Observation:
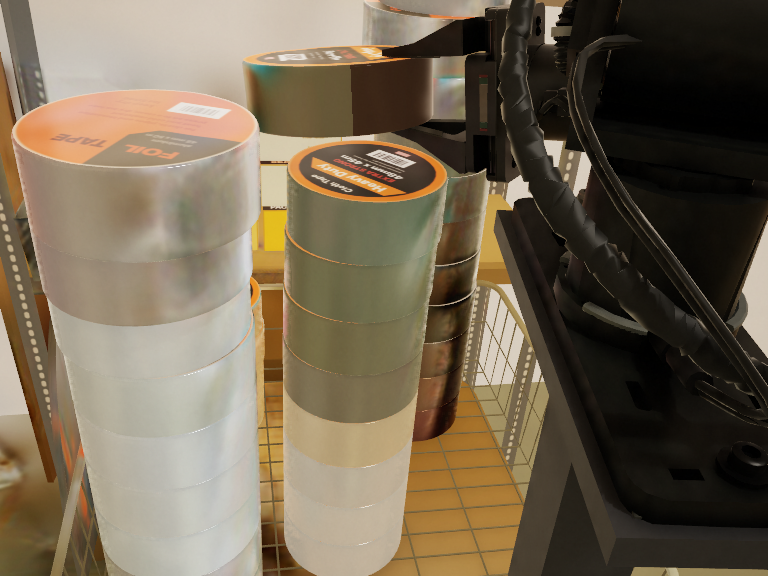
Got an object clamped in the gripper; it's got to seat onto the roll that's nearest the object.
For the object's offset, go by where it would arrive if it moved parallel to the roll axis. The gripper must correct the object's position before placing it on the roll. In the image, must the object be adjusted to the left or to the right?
To the right
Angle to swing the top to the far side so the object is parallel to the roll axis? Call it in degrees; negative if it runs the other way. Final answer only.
-8
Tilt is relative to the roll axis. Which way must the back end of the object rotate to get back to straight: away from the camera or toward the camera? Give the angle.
Toward the camera, 8°
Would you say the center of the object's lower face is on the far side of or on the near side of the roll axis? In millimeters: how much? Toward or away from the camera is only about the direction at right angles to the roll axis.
Near side, 17.1 mm
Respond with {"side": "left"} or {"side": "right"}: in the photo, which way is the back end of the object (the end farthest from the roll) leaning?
{"side": "left"}
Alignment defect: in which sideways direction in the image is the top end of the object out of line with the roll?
Left
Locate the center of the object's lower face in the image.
(341, 119)
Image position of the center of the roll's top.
(367, 168)
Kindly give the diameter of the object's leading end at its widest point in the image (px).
185 px
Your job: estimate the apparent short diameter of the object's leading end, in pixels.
33 px
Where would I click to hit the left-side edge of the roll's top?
(287, 163)
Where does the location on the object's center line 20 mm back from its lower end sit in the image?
(339, 90)
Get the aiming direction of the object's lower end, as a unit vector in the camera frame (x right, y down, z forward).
[0.03, 0.92, 0.40]
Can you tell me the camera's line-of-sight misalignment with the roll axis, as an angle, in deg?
68°
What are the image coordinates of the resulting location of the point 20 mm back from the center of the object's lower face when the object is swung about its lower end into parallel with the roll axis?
(342, 91)
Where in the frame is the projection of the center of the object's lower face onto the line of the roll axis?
(370, 113)
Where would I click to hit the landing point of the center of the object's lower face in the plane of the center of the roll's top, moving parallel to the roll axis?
(339, 175)
